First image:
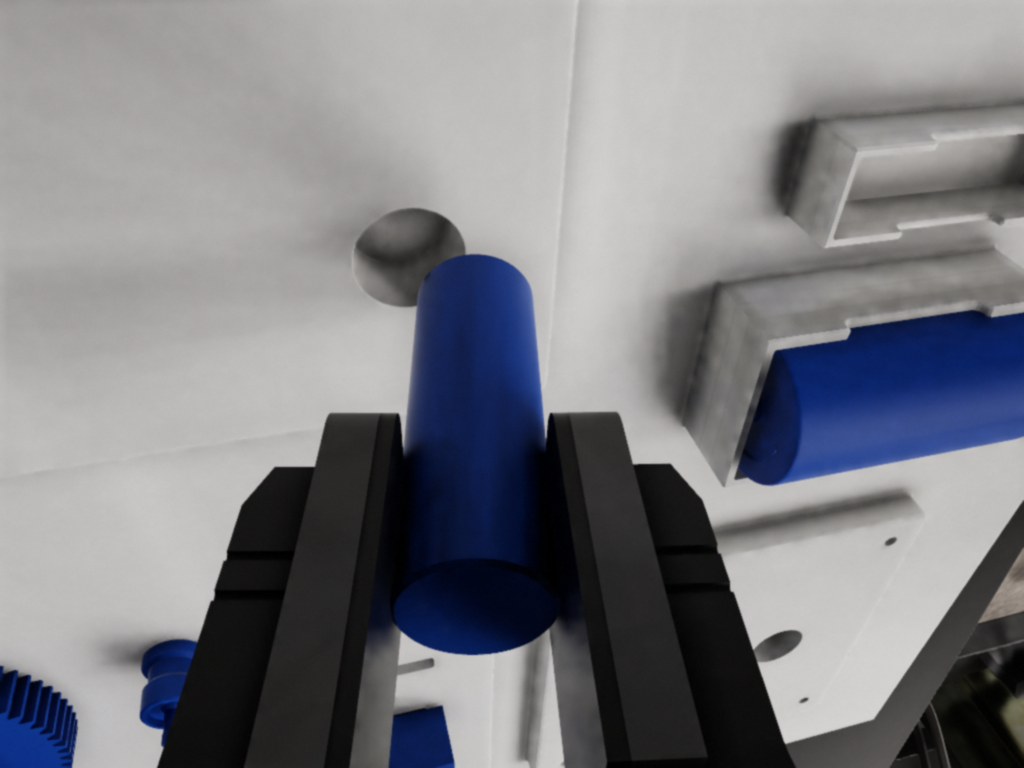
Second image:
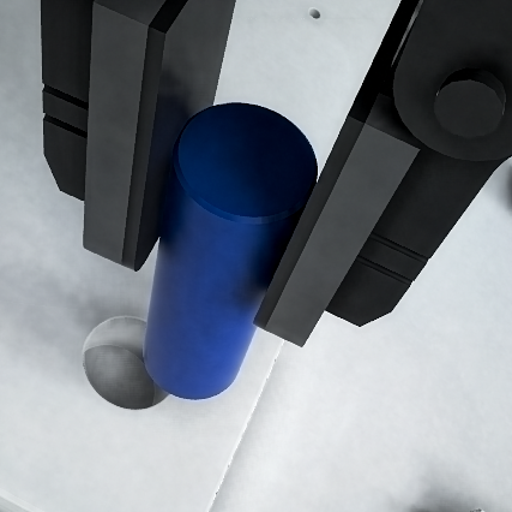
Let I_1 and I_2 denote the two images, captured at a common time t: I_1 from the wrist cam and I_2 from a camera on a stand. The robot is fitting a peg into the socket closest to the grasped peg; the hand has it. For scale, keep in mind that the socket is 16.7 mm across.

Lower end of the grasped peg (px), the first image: (475, 301)
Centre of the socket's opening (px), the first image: (409, 260)
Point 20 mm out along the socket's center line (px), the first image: (435, 339)
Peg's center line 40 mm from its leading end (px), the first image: (475, 534)
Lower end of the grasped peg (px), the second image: (192, 355)
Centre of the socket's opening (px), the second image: (131, 362)
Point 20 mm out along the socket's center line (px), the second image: (167, 316)
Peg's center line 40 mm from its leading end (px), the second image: (233, 207)
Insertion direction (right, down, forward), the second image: [-0.36, 0.29, 0.89]
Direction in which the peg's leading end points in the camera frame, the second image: [-0.15, 0.37, 0.92]
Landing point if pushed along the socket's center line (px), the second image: (166, 381)
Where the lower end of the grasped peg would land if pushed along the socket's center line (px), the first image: (455, 253)
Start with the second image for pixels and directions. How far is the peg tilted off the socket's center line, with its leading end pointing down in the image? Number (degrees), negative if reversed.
4
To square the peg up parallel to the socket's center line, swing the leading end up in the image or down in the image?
Up
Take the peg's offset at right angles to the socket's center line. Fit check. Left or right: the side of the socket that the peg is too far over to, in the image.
Right
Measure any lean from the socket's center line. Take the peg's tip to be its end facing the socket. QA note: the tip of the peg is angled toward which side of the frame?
Right
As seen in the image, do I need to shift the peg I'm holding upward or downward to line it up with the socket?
upward
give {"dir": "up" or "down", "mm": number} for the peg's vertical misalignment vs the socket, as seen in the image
{"dir": "down", "mm": 2.6}
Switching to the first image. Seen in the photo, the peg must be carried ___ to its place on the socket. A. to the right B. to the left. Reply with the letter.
B
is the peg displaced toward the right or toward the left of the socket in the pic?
toward the right
